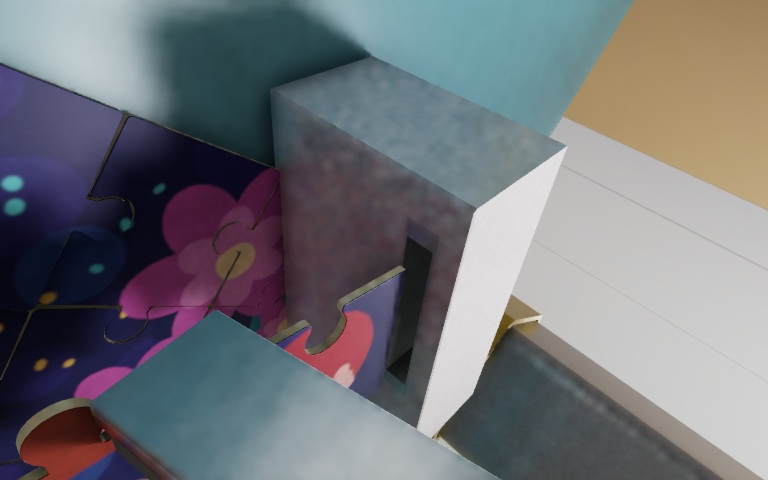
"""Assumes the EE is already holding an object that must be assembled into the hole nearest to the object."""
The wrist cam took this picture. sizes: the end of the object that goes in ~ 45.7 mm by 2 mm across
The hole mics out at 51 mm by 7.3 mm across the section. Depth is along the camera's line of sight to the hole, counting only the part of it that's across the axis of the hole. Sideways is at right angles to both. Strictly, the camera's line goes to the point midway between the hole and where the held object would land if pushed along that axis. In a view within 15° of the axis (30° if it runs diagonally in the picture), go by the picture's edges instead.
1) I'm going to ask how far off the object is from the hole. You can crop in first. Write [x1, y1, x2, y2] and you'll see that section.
[260, 170, 530, 440]
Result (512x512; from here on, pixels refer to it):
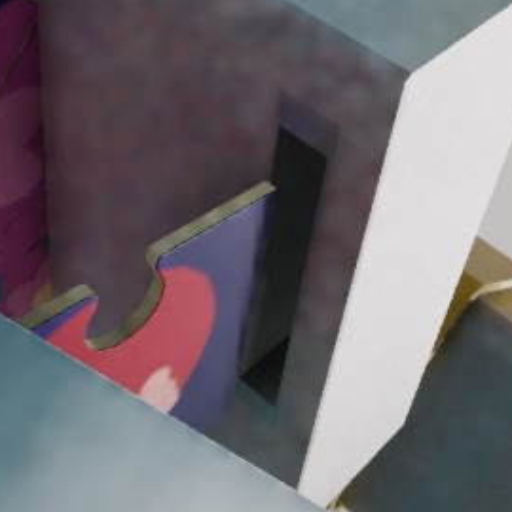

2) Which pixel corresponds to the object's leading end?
(247, 308)

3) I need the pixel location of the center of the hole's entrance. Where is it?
(276, 284)

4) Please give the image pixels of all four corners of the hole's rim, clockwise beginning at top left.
(279, 124), (327, 157), (275, 409), (239, 378)

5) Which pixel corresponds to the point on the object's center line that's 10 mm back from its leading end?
(190, 345)

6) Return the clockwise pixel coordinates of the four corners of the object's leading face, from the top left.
(268, 179), (280, 189), (230, 410), (221, 401)

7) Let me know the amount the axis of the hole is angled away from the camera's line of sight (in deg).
58

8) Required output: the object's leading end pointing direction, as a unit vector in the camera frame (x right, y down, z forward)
[0.73, -0.37, 0.58]

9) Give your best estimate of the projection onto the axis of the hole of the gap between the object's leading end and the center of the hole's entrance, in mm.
3.6

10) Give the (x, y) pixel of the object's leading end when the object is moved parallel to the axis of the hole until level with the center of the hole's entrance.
(265, 293)

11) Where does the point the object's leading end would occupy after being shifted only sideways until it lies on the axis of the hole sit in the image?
(258, 299)

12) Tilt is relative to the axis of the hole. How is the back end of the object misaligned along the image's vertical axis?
Tilted up

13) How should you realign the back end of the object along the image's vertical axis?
Tilt it down

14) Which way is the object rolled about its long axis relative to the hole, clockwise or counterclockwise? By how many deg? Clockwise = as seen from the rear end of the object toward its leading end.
1° clockwise

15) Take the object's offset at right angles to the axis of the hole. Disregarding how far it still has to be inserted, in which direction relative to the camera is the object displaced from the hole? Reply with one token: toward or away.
away

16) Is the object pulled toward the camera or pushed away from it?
pushed
